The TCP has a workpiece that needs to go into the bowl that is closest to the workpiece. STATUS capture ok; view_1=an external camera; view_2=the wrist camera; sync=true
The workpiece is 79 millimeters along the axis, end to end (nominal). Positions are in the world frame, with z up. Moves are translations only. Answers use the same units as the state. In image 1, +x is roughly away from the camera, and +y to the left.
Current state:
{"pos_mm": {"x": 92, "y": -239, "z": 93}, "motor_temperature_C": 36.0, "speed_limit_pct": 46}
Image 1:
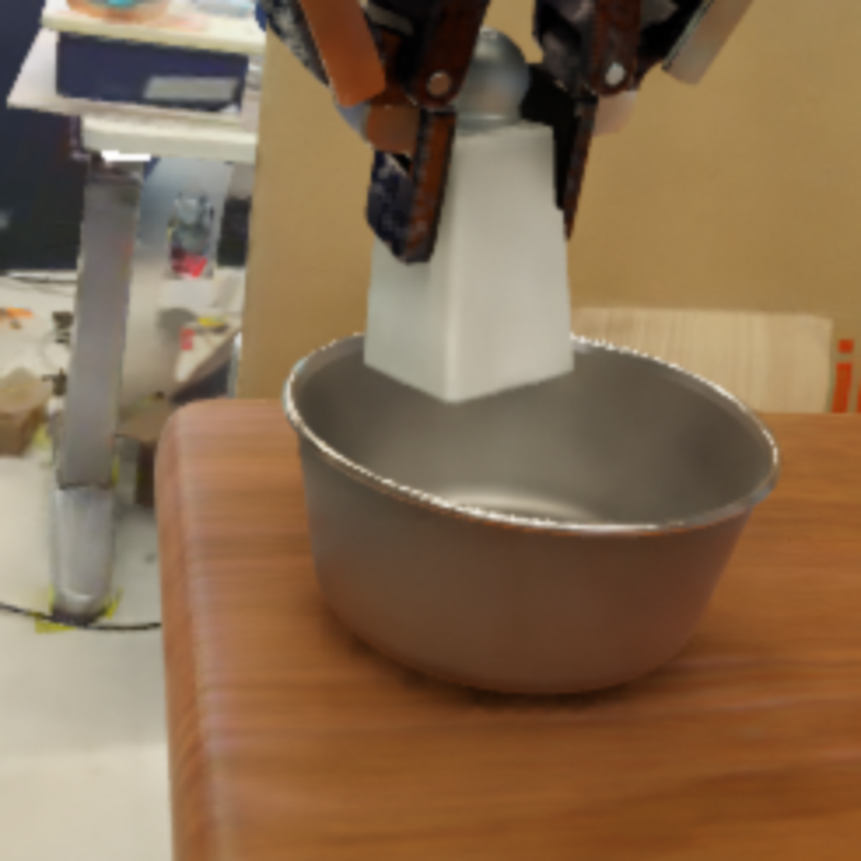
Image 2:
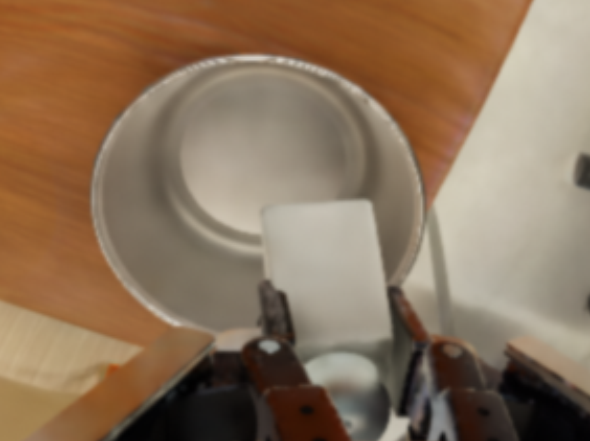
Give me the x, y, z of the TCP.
{"x": 92, "y": -239, "z": 93}
